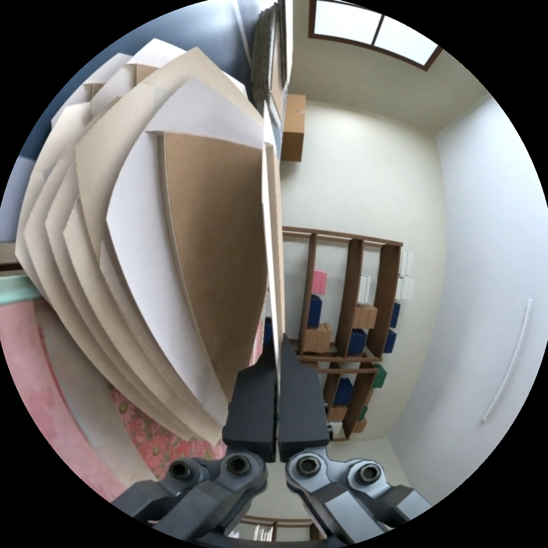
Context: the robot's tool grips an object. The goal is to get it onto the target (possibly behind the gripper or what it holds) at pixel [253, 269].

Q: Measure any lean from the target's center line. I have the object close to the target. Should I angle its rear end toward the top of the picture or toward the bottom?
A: Bottom

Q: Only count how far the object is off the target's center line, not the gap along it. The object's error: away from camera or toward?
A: Away from the camera.

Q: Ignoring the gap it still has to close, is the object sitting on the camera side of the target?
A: No

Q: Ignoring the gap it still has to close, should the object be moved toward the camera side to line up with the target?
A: Yes

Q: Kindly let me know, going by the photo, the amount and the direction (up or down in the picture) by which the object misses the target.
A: Up, 1.8 mm

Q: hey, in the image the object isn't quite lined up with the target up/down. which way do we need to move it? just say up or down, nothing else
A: down

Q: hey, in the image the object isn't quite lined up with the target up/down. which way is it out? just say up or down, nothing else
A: up
